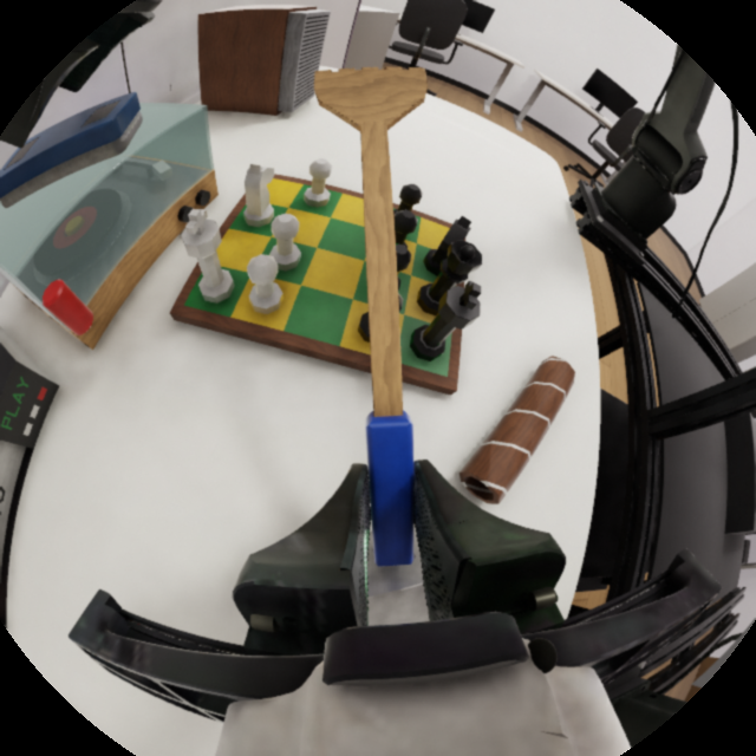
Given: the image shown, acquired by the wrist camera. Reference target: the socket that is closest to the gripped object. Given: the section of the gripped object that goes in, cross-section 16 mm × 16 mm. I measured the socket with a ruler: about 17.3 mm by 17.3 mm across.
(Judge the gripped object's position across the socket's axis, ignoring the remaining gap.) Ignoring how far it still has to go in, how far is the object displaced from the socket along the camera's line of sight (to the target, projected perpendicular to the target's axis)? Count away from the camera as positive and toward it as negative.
-8.1 mm
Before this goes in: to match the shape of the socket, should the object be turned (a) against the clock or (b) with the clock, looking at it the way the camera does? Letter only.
a
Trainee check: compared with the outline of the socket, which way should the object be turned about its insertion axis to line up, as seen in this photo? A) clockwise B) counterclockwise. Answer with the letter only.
B
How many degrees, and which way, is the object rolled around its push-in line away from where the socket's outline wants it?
15.6° clockwise.
